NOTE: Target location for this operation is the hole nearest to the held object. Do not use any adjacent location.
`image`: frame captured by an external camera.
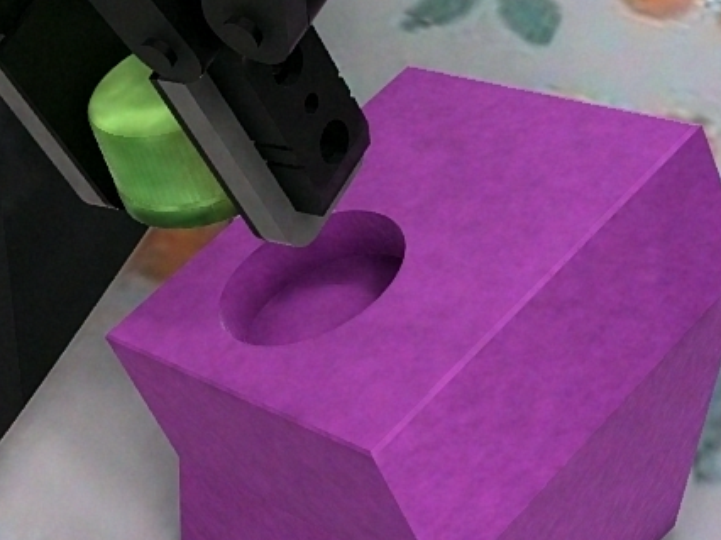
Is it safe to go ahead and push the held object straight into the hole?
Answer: No. Tilt the held object's rear end 5 degrees left and 2 degrees away from the camera, pivoting on its leading end. Move the held object 5 mm right and 12 mm away from the camera. Then slide it straight in.

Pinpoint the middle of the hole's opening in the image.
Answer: (311, 275)

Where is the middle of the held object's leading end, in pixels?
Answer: (217, 167)

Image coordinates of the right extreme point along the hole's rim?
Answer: (400, 228)

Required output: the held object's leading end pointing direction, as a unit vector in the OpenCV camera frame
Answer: [0.28, 0.78, 0.56]

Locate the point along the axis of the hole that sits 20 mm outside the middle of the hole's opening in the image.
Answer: (262, 183)

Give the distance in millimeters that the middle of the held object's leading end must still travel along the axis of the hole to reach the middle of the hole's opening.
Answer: 33 mm

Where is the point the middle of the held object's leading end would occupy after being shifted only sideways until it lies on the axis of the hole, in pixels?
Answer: (229, 120)

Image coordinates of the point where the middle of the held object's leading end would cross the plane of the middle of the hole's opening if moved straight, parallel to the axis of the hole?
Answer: (302, 326)
